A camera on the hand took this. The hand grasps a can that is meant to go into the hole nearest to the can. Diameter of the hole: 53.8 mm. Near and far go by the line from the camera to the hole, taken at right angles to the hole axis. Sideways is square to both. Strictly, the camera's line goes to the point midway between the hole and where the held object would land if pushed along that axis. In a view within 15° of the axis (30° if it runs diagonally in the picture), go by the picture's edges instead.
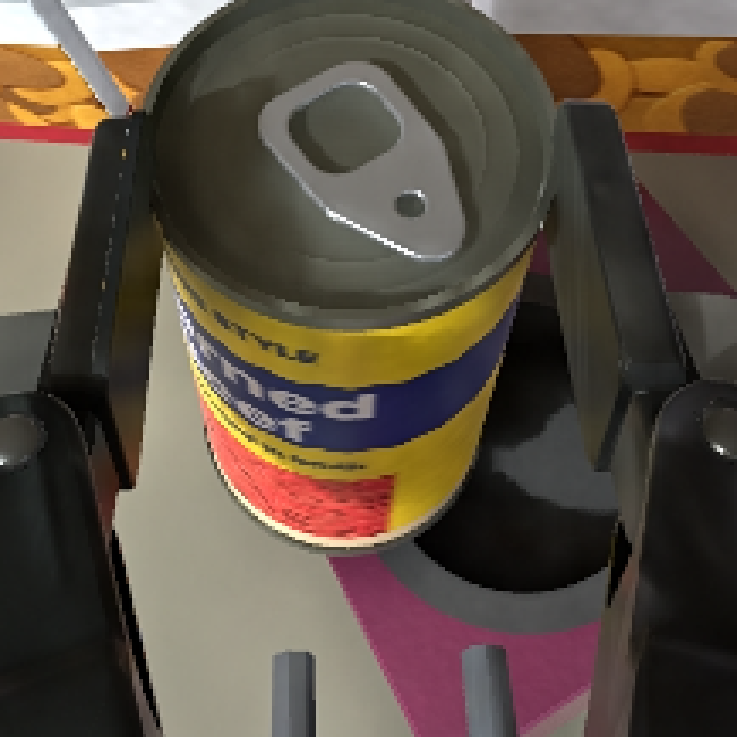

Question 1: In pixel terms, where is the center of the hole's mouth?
(515, 436)
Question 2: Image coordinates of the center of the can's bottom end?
(343, 409)
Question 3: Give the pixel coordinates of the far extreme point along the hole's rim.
(452, 315)
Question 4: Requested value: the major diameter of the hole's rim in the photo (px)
296
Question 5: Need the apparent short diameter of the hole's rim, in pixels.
284
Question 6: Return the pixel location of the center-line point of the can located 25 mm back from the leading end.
(344, 353)
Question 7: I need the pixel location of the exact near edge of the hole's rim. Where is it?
(589, 577)
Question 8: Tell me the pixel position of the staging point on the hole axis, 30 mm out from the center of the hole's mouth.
(501, 384)
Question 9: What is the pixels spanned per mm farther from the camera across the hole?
5.4
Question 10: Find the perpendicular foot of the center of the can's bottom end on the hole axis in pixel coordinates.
(511, 424)
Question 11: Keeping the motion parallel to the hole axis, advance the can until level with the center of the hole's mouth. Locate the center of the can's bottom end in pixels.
(351, 421)
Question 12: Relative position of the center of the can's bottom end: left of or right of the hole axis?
left
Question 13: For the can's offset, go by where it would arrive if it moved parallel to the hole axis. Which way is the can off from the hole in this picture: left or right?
left
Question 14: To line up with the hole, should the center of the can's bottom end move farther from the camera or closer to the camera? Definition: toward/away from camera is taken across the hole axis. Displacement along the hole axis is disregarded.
closer
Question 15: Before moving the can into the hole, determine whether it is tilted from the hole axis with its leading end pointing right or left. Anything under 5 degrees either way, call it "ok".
left
